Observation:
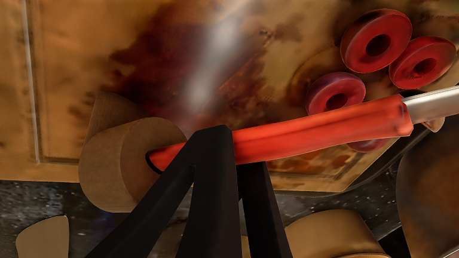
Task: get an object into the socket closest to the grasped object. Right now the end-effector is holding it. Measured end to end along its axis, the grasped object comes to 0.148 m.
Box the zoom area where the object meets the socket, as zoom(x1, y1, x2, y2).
zoom(100, 40, 300, 240)
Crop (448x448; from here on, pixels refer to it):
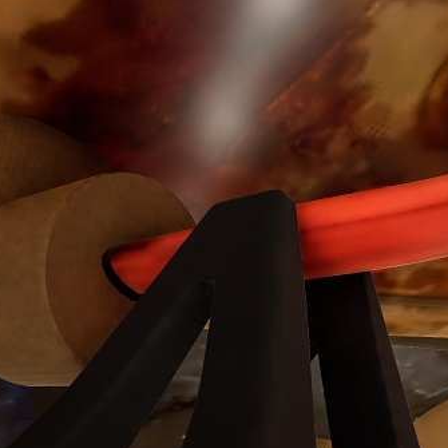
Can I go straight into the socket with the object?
Not yet. Tilt the object's back end 3° away from the camera, pivoting on its leading end. Then push it straight in.
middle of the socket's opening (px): (137,274)
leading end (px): (139,273)
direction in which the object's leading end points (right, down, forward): [-0.77, 0.18, 0.61]
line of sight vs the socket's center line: 41°
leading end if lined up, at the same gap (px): (140,274)
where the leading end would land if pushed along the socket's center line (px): (137,273)
